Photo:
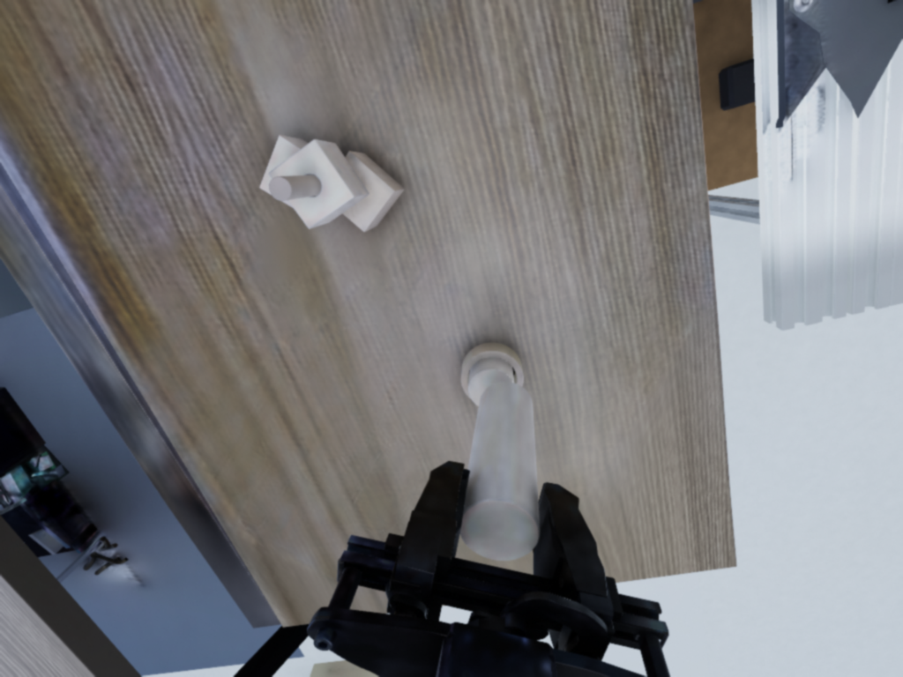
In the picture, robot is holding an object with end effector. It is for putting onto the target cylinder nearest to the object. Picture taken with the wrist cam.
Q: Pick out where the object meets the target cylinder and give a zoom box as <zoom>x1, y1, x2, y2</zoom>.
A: <zoom>390, 310, 670, 590</zoom>
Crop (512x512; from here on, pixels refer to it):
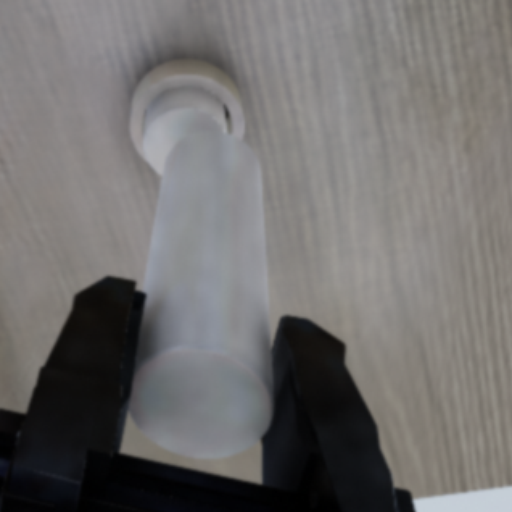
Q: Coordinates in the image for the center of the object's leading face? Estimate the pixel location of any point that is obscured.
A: (211, 173)
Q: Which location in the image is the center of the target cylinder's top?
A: (185, 146)
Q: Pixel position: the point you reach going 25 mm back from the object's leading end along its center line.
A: (209, 220)
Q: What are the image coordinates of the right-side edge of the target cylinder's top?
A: (229, 144)
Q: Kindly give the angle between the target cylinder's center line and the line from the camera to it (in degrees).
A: 28
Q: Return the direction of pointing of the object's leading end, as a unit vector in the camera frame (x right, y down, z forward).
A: [0.15, -0.37, 0.92]
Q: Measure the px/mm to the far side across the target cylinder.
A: 2.6
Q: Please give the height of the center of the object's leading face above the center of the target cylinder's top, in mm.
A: 24.3
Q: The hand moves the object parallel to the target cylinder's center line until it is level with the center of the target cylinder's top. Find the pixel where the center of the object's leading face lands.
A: (208, 136)
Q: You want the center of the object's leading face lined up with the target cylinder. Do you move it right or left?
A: Left
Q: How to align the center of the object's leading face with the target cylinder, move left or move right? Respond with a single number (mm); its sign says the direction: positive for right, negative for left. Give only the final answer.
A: -7.8
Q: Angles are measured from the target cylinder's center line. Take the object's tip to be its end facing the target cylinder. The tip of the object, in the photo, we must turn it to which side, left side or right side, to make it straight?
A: left
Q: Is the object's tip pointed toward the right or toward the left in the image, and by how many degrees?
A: Toward the right, 4°
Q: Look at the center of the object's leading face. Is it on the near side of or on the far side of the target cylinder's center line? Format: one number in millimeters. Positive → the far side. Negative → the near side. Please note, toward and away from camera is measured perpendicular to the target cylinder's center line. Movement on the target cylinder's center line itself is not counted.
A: -3.5
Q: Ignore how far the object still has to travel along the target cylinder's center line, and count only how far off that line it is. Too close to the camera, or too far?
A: Too close.
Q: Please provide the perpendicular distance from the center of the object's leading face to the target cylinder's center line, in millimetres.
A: 8.6
